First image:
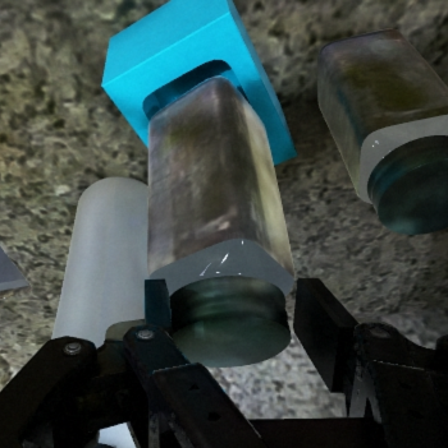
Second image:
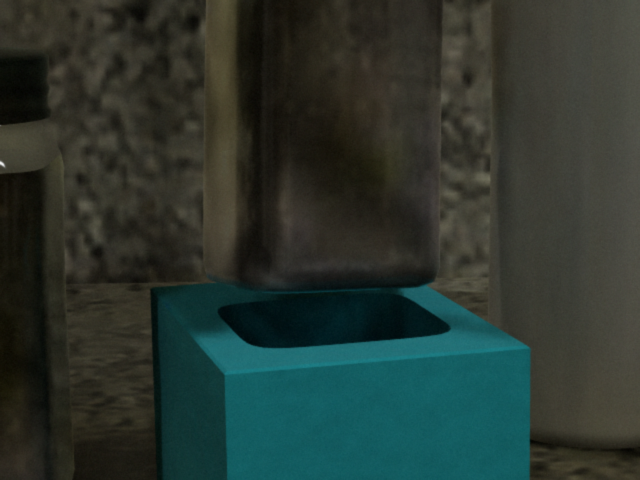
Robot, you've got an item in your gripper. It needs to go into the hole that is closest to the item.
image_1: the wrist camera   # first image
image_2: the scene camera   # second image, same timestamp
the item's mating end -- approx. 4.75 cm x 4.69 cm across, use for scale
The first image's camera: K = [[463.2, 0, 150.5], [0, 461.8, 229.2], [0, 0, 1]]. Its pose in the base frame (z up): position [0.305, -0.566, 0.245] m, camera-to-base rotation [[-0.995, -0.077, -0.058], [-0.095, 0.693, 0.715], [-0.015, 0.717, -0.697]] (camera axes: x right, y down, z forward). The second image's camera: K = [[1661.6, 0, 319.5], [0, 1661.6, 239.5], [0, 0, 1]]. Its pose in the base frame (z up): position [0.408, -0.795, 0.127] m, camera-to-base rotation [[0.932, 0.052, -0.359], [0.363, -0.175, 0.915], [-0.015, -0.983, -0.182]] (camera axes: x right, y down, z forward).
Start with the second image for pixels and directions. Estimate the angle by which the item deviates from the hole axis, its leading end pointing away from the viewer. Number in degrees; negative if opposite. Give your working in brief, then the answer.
If it were straight, the item would be seen about 78° from end-on
It's seen about 85° from end-on
Its rear end leans 85 - 78 = 7° away from the viewer, so its leading end points toward the viewer
Final answer: -7

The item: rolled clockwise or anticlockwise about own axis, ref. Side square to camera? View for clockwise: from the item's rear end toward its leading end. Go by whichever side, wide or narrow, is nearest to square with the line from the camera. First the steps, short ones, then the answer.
Across its leading end, its midline runs from [227, 288] to [406, 280]
Square to the camera, that would run from [221, 285] to [416, 283]
So it's rolled about 23° anticlockwise
Final answer: Anticlockwise

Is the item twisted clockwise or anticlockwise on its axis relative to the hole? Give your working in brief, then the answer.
Across its leading end, its midline runs from [227, 288] to [406, 280]
Matched to the hole, that would run from [223, 287] to [411, 281]
So it's rolled about 8° anticlockwise
Final answer: Anticlockwise

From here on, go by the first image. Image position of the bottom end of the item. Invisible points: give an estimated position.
[206, 123]

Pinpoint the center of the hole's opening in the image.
[200, 115]

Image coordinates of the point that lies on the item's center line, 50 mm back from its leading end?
[216, 199]

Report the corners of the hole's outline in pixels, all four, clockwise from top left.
[134, 100], [223, 52], [263, 128], [181, 166]

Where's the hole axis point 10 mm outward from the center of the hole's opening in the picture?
[201, 126]

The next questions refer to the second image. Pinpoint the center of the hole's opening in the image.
[330, 318]

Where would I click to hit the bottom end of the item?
[319, 284]

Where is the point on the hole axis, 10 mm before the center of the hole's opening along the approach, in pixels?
[330, 277]

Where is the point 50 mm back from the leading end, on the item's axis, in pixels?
[316, 69]

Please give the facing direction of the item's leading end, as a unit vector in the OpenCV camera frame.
[0.01, 1.00, 0.05]

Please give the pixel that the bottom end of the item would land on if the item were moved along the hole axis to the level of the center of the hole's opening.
[319, 318]

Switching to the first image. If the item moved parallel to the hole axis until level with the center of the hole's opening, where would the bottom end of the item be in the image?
[205, 114]
